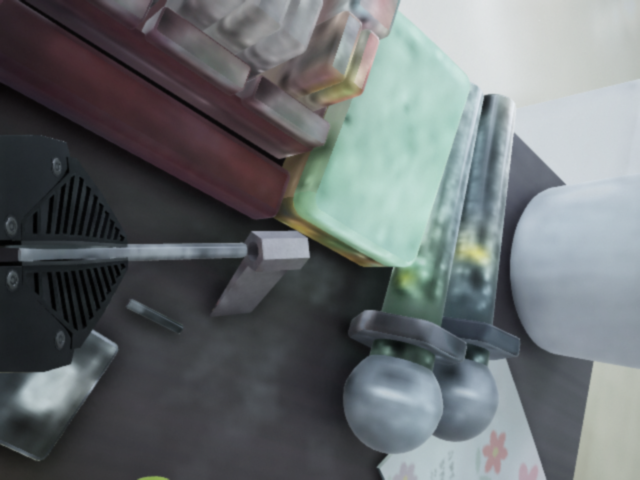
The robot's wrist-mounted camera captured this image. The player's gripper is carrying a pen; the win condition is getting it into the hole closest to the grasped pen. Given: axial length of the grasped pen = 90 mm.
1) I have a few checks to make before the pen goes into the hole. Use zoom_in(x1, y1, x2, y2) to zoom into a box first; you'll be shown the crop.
zoom_in(180, 200, 290, 310)
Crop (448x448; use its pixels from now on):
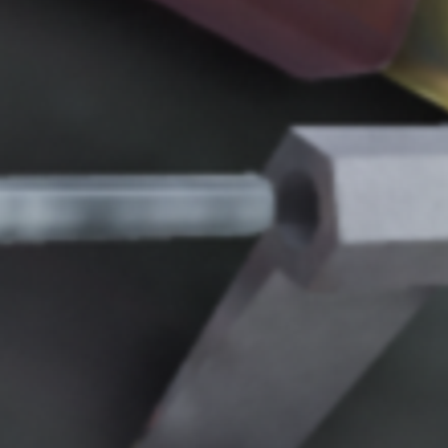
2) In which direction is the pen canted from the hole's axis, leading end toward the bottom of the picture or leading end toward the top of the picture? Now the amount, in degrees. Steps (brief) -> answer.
Leading end at (262, 204)
30 mm back along its center line: (7, 209)
If it were straight, that would be at (6, 211)
The difference has a component of 2.0 px toward the top of the picture
At about 9.9 px/mm, that's 2.0 / 9.9 = 0.2 mm
Its back end leans asin(0.2 / 30) = 0° that way
Answer: 0°
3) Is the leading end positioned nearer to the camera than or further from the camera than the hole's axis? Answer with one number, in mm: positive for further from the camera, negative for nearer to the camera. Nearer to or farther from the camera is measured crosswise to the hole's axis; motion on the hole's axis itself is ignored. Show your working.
Leading end at (262, 204), hole at (297, 209)
Gap along the axis ≈ 2.6 mm
Pushed straight in, it lands at (282, 203)
Its miss has a component of 15.3 px further from the camera
Scale that way ≈ 4.87 px/mm
Offset = 15.3 / 4.87 = 3.1 mm
Answer: 3.1
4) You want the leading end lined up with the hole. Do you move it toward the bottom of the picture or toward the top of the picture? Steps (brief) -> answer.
Leading end at (262, 204), hole at (297, 209)
Gap along the axis ≈ 2.6 mm
Pushed straight in, it lands at (282, 203)
Its miss has a component of 6.7 px toward the top of the picture
Scale that way ≈ 9.14 px/mm
Offset = 6.7 / 9.14 = 0.7 mm
Answer: Down
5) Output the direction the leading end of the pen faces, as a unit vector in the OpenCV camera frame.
[0.77, -0.01, 0.64]
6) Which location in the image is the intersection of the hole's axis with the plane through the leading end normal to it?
(277, 210)
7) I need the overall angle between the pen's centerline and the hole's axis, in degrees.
1°
